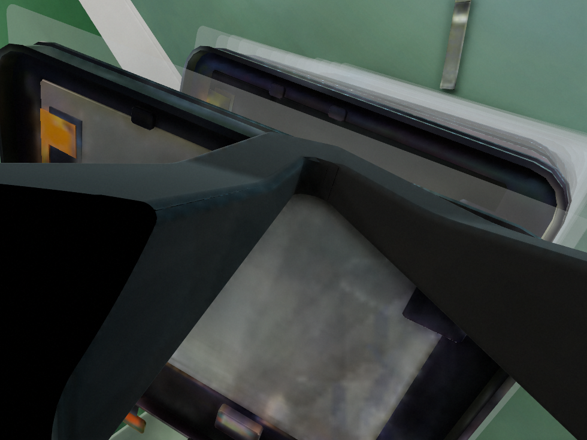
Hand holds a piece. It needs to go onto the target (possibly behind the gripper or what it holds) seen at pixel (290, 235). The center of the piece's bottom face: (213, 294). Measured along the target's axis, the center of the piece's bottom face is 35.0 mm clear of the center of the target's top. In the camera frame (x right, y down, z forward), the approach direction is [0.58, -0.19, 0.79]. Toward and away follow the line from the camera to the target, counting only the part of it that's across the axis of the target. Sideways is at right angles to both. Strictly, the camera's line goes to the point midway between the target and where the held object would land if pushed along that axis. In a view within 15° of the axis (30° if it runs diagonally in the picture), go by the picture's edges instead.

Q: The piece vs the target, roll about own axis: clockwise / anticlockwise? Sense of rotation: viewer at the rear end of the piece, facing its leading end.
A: clockwise
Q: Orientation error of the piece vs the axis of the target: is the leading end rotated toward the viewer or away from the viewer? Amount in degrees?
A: 5.3° away
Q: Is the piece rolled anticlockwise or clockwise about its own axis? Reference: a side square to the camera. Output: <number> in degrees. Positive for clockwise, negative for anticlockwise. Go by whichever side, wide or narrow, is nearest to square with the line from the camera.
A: -23.7
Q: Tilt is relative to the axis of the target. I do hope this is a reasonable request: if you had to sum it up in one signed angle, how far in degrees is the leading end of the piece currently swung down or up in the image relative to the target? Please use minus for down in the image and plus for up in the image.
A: +14.1°
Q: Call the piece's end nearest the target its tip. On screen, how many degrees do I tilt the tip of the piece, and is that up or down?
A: 14.1°, down
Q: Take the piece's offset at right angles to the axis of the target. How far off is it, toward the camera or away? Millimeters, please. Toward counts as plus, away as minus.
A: -3 mm
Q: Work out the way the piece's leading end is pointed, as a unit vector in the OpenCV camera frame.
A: [0.39, -0.37, 0.84]
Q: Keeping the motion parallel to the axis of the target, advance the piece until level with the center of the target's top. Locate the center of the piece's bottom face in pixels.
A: (291, 255)
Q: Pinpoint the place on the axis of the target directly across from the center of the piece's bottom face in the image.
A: (210, 269)
